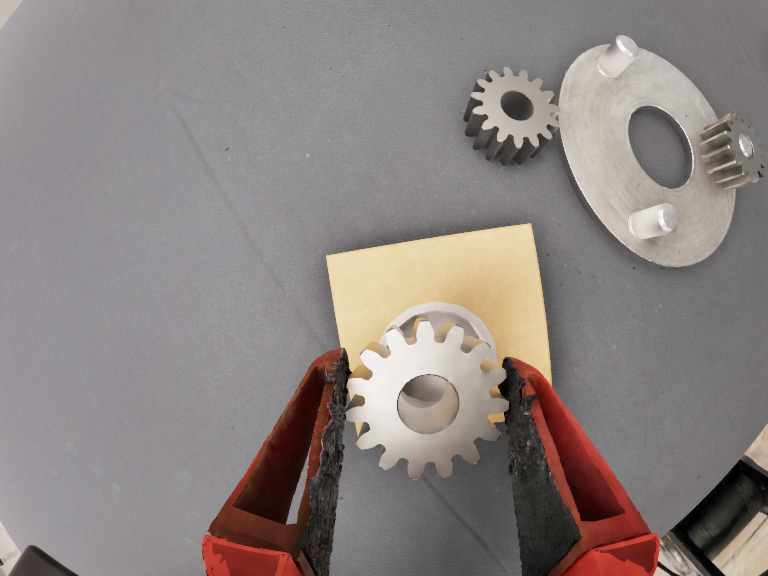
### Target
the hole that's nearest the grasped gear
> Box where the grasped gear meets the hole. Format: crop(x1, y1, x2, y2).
crop(240, 200, 520, 480)
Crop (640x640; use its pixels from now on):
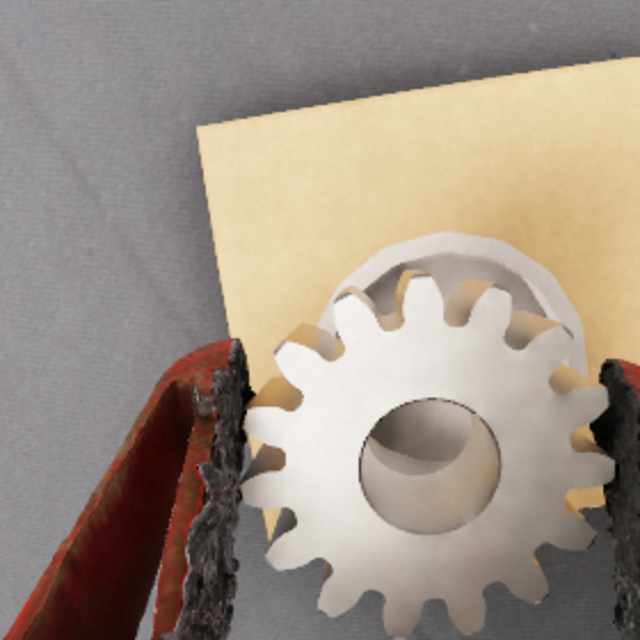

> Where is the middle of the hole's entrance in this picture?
(449, 373)

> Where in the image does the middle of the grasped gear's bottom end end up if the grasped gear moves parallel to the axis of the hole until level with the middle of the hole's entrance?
(409, 368)

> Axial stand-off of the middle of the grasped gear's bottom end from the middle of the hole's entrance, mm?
Can't tell exactly from nearly end-on: roughly 32 to 48 mm. A side view would help.

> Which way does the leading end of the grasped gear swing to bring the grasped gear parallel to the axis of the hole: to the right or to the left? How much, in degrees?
1 degree right

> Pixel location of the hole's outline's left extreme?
(327, 373)

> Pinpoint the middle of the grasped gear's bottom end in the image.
(417, 422)

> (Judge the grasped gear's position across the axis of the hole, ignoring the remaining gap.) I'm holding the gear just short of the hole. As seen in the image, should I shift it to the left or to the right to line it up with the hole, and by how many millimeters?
To the right, 7.3 mm

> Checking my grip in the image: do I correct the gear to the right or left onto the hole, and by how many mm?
Right, 7.3 mm

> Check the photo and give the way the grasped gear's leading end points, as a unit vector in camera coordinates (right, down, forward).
[0.05, 0.07, 1.00]

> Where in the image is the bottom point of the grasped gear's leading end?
(414, 565)

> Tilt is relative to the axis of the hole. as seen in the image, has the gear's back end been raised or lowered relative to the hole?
it's been raised.

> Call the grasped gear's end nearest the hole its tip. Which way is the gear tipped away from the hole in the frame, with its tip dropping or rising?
dropping

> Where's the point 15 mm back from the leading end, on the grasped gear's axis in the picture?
(424, 447)
